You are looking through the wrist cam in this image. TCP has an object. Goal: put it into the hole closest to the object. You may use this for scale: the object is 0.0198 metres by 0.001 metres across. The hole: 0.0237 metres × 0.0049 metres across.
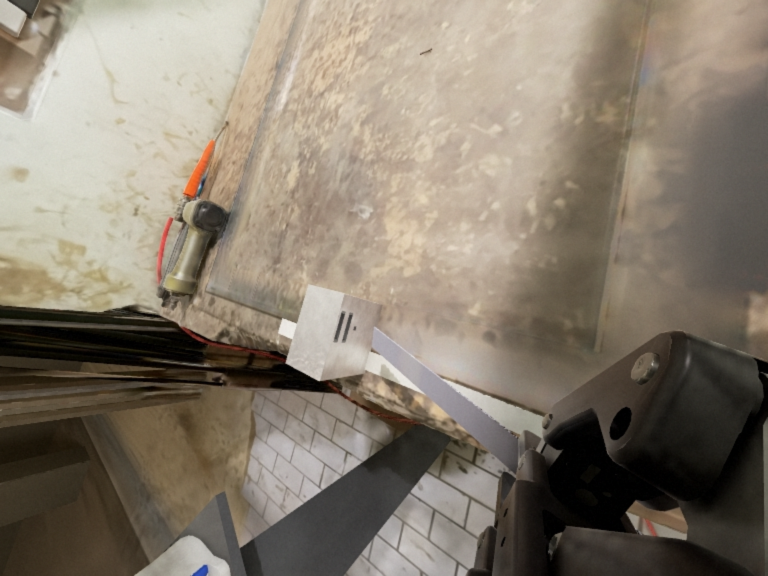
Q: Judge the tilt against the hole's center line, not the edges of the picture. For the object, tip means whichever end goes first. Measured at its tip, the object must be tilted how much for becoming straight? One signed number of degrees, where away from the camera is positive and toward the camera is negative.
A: -13°
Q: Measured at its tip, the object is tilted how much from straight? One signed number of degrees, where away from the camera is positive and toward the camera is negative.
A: +13°
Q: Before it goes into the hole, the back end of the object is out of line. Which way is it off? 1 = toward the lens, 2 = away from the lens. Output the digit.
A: 1
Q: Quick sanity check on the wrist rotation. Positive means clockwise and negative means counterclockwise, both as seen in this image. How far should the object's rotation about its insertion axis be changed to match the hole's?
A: 24°
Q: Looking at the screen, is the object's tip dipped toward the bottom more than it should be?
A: No
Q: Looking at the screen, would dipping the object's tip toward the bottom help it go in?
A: Yes
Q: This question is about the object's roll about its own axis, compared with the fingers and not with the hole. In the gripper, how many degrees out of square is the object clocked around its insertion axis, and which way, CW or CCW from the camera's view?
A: 25° CCW
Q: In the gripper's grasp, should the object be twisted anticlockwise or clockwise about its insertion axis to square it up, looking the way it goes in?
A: Clockwise
